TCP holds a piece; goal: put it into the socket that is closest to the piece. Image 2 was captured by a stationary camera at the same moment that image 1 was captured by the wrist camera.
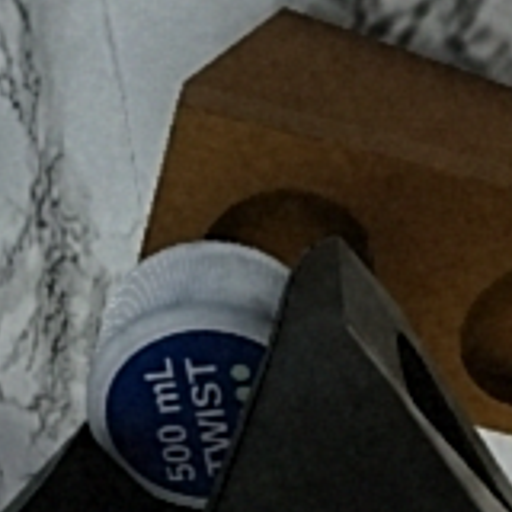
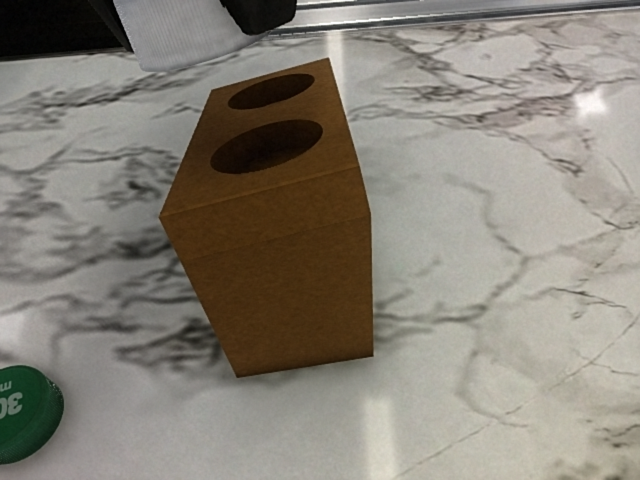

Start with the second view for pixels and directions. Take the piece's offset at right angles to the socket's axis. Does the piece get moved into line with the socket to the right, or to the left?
right

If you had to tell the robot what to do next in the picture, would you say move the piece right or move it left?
I'd say move it right.

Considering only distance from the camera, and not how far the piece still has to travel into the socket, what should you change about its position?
Move it farther from the camera

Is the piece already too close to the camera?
Yes
